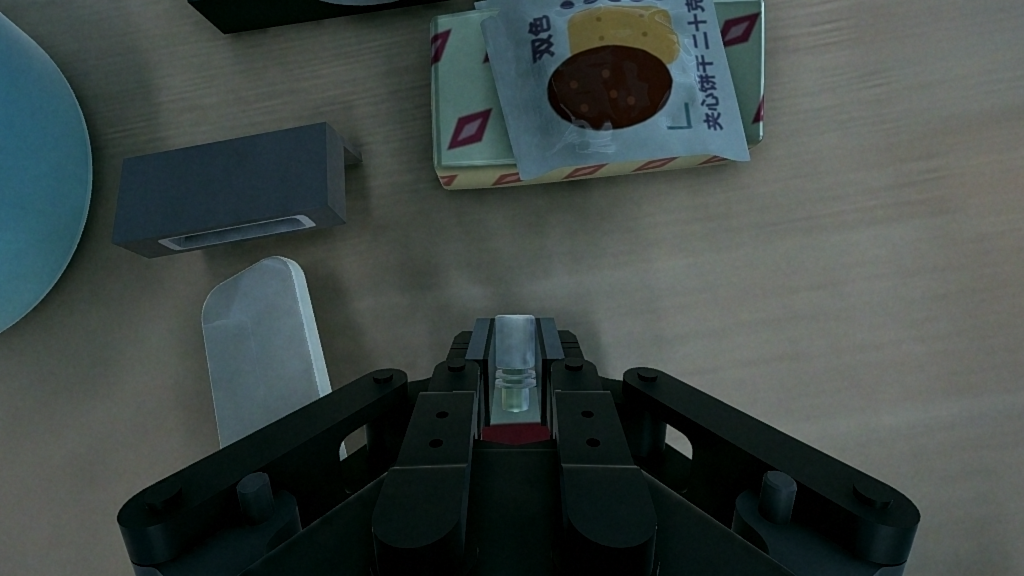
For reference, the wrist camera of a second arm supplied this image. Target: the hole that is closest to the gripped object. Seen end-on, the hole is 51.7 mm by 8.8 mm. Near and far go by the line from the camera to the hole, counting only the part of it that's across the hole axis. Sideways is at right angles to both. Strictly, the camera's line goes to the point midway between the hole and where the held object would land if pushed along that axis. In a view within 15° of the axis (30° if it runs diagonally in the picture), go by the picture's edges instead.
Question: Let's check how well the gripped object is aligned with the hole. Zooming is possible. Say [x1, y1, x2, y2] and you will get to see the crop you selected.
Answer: [130, 140, 440, 450]
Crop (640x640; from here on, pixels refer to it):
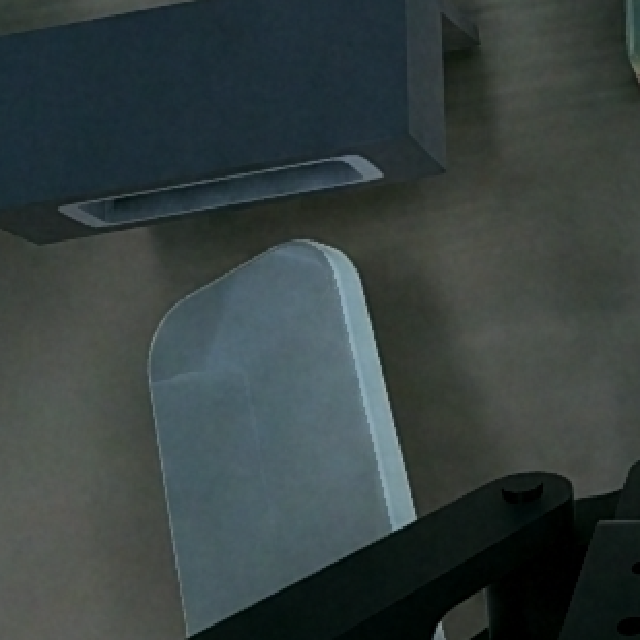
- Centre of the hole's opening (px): (222,192)
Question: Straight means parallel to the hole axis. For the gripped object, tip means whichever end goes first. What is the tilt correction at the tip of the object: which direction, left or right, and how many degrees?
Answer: Right, 10°
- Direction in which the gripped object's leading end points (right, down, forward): [-0.35, -0.89, 0.29]
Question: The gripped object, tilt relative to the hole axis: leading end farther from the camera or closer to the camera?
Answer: Farther
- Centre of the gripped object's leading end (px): (241,274)
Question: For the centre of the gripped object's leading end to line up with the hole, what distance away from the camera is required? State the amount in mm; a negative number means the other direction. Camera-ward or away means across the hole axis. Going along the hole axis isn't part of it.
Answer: -17
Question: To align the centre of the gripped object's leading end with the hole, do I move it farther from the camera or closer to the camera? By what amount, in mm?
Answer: Closer, 17 mm
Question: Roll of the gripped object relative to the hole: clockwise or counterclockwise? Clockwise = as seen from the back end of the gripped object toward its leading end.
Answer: Counterclockwise
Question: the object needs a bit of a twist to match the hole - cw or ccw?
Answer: cw
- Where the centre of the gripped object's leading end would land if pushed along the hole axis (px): (243,229)
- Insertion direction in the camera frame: [-0.15, -0.94, 0.31]
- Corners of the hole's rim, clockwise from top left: (72,206), (342,158), (367,178), (110,224)
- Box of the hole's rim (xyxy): [72, 158, 367, 224]
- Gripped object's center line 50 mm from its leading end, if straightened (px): (231,523)
